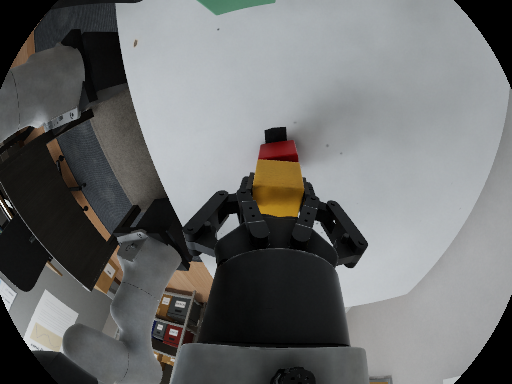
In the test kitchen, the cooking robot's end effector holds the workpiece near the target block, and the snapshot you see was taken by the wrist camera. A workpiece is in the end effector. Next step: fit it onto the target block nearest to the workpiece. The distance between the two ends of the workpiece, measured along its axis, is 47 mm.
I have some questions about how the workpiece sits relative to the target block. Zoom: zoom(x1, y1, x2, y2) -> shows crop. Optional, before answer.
zoom(230, 130, 330, 230)
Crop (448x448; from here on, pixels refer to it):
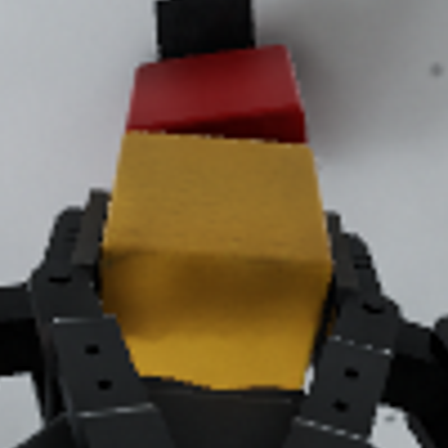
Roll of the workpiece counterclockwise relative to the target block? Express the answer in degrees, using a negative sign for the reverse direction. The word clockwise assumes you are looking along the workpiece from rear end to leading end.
-13
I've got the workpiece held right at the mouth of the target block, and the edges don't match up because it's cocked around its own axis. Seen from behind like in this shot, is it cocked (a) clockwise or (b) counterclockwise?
a
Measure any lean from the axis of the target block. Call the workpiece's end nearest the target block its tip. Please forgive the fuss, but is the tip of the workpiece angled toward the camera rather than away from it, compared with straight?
Yes
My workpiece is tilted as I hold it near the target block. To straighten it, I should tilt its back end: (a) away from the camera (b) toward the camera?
b
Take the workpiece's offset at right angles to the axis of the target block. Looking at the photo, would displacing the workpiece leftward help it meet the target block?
No
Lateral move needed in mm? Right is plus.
4 mm
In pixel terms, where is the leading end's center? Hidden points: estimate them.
(210, 212)
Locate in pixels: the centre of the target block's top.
(225, 199)
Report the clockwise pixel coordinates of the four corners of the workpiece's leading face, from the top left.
(122, 127), (313, 142), (286, 287), (118, 274)
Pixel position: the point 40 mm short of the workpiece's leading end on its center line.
(208, 318)
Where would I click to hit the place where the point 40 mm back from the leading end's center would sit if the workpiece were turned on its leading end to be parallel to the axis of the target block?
(210, 308)
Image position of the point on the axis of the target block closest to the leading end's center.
(225, 212)
